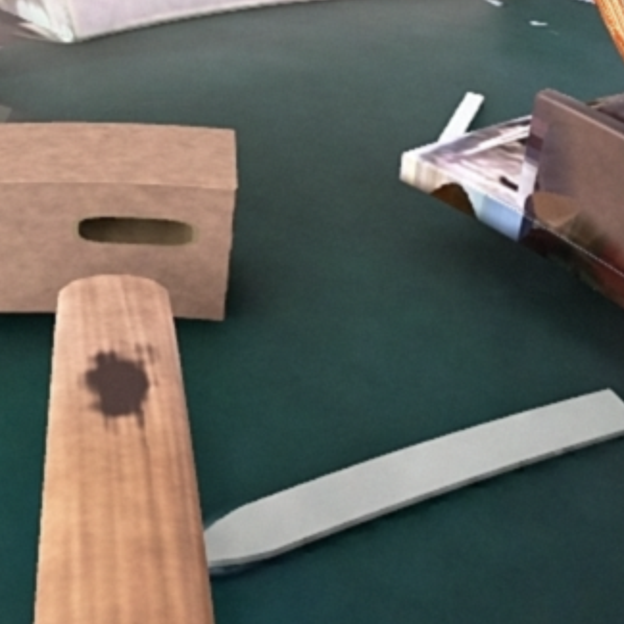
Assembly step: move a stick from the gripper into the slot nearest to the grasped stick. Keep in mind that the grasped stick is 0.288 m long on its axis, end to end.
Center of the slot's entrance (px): [135, 231]
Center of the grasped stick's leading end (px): [113, 278]
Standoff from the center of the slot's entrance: 20.8 mm
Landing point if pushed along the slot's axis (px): [119, 230]

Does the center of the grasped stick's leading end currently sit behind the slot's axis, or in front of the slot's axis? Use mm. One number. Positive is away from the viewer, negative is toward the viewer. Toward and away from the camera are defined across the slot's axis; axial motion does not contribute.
0.3

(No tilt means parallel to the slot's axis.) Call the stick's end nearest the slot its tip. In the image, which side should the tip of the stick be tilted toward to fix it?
Right

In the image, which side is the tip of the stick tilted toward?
Left

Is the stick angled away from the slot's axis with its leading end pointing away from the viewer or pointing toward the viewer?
Away

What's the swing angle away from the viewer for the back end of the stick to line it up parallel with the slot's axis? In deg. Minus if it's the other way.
1.8
